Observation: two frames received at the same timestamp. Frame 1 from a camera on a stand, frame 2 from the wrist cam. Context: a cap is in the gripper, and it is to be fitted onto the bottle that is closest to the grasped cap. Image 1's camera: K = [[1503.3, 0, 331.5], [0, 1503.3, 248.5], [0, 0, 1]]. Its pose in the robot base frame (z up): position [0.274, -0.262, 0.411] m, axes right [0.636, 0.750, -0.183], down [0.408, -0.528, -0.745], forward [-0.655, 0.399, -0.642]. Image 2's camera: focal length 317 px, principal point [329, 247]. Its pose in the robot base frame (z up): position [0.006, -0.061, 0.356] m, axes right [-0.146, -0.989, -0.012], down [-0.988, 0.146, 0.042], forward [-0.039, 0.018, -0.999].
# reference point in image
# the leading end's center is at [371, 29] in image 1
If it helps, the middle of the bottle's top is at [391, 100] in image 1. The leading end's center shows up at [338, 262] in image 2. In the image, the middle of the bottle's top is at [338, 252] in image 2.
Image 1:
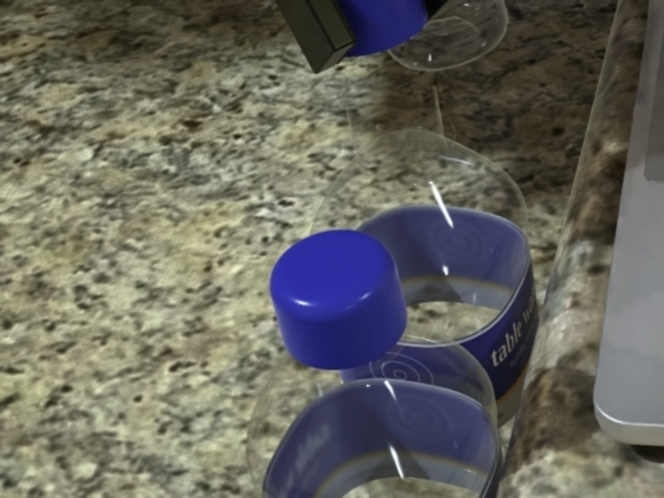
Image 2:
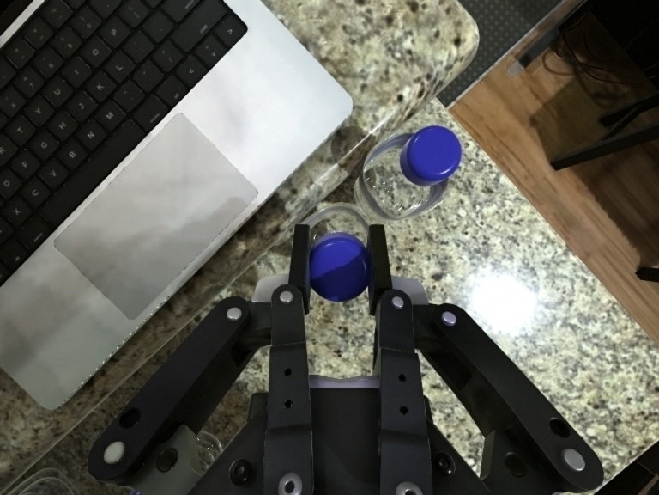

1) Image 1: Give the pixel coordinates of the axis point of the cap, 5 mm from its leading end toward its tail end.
[366, 12]

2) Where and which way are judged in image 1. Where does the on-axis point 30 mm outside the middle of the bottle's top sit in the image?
[373, 7]

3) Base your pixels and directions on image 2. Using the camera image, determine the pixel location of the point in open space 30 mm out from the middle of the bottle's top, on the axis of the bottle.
[339, 255]

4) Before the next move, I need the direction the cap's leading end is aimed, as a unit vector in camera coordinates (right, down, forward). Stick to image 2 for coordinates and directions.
[0.02, -0.18, 0.98]

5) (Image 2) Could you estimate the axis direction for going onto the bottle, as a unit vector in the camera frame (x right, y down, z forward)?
[0.01, -0.04, 1.00]

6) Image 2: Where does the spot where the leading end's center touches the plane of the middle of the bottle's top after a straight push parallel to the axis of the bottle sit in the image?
[338, 259]

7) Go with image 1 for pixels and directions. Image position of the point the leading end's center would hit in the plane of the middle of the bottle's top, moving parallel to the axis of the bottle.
[384, 93]

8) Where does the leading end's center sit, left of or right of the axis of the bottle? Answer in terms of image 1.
left

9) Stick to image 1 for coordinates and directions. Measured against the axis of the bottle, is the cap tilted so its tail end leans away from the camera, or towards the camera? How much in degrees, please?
away, 7.3°

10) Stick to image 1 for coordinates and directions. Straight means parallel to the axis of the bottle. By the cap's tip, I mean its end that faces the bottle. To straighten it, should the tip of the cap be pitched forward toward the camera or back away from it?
The tip should be pitched back away from the camera.

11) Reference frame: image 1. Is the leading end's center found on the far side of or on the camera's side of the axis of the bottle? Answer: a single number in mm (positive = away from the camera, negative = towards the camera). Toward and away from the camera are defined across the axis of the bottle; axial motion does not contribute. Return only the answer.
3.8

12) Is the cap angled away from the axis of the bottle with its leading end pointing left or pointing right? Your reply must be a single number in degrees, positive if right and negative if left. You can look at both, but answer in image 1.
3.0

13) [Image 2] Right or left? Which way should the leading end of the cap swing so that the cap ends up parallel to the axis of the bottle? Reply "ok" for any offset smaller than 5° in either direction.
ok
